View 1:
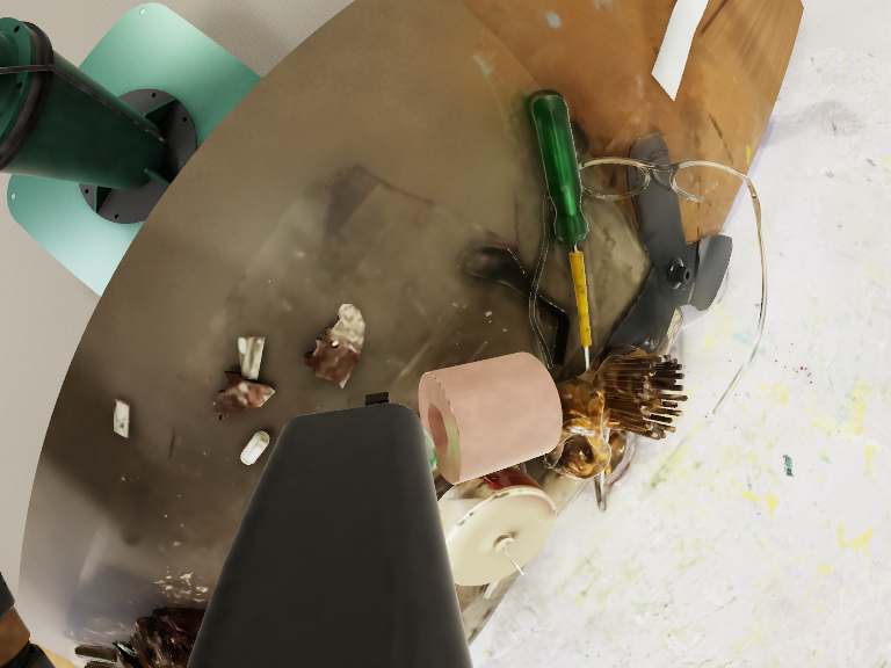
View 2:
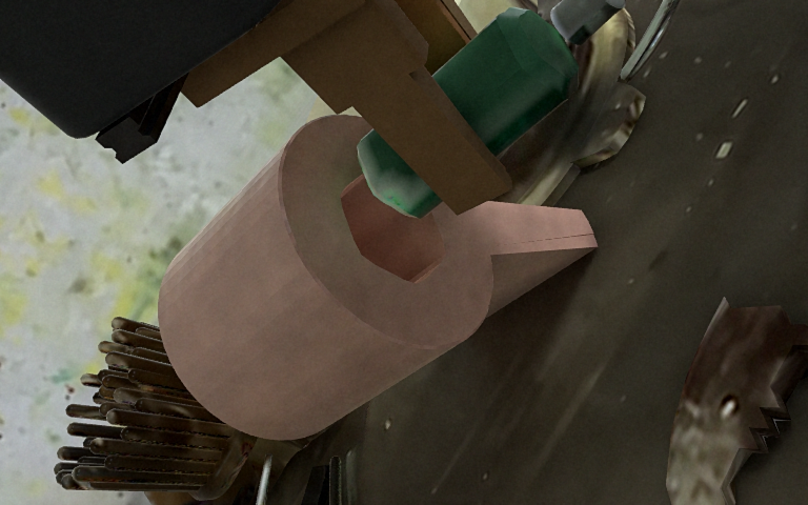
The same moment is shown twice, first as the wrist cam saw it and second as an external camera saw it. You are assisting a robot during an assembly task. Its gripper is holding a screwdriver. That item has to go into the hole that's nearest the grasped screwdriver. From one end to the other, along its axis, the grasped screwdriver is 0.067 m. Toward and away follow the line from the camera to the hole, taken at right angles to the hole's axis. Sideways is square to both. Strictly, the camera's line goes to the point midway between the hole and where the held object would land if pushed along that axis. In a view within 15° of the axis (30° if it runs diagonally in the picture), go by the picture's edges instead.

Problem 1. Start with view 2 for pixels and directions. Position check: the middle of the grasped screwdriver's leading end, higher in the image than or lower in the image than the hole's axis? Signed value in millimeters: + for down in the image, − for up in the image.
-8.5
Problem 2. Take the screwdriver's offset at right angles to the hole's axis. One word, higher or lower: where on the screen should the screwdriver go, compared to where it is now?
lower
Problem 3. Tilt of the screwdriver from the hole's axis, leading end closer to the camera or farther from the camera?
closer
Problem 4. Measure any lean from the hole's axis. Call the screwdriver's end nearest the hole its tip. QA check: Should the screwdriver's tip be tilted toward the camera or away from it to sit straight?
The tip should be tilted 5.1° away from the camera.
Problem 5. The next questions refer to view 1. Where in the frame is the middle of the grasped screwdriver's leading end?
(431, 446)
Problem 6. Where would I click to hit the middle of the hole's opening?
(437, 429)
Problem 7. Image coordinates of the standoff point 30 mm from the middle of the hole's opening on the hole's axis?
(383, 442)
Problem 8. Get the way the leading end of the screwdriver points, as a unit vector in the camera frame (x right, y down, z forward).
[0.93, -0.23, 0.29]
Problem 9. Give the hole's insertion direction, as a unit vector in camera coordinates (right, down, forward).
[0.92, -0.16, 0.35]
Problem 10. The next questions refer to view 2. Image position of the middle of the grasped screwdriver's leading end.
(390, 181)
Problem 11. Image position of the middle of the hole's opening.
(394, 225)
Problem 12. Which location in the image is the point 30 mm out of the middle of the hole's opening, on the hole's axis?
(479, 156)
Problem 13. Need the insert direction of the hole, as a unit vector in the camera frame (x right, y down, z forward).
[-0.61, 0.47, 0.64]
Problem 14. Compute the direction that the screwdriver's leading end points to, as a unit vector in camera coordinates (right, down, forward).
[-0.64, 0.51, 0.57]
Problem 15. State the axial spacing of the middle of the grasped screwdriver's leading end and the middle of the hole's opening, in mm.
6.4
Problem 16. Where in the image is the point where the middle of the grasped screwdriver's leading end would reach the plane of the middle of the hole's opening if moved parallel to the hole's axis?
(373, 195)
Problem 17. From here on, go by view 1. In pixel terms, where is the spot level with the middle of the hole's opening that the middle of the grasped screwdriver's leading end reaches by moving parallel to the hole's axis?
(442, 443)
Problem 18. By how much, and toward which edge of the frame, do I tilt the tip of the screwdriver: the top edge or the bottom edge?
2.8° toward the bottom edge
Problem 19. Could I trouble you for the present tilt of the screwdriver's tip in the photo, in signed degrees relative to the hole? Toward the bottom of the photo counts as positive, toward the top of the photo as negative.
-2.8°
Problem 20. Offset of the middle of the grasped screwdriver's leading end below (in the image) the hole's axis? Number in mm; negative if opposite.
+8.0
